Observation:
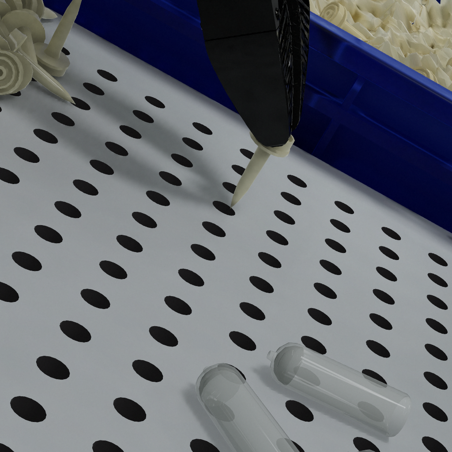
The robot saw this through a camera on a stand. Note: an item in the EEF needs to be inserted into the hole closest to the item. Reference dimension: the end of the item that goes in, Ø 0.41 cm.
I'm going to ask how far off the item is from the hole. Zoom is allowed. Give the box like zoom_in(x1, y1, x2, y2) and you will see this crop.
zoom_in(180, 130, 280, 230)
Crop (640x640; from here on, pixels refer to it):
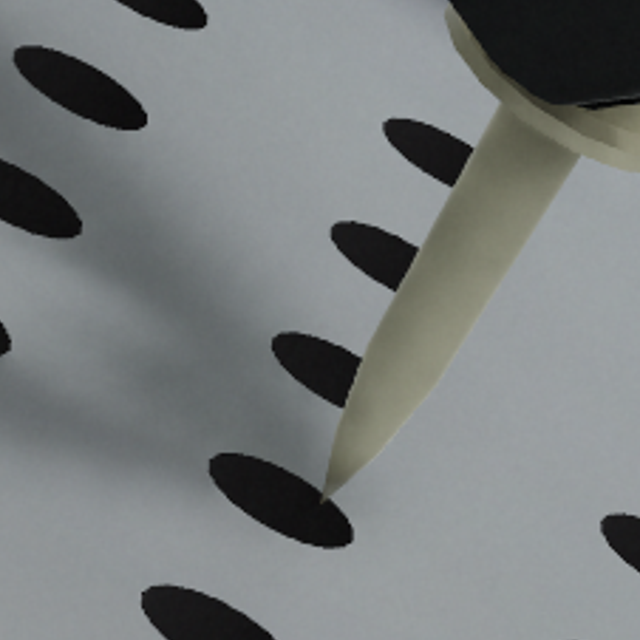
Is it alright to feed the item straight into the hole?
Not yet. Move the item 2.3 mm left. Then slide it straight in.
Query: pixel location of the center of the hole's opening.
[281, 500]
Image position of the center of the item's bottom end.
[320, 505]
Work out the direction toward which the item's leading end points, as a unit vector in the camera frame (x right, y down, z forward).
[-0.47, 0.80, 0.38]
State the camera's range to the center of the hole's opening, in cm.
52.9 cm
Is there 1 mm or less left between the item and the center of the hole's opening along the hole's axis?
yes
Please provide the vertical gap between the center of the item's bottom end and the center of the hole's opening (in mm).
0.4
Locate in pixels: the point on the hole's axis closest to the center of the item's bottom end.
[283, 495]
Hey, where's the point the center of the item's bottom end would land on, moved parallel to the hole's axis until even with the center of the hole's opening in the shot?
[317, 509]
